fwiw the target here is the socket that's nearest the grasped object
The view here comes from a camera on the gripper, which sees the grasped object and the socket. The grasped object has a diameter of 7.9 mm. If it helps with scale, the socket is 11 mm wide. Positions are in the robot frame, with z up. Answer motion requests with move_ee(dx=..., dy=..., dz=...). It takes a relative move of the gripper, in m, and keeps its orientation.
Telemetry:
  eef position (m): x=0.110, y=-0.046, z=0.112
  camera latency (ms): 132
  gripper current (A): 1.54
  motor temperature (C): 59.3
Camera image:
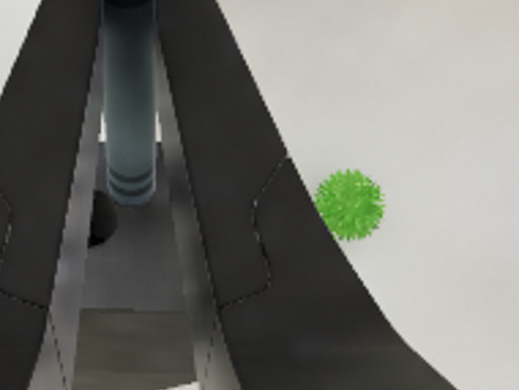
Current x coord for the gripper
0.110 m
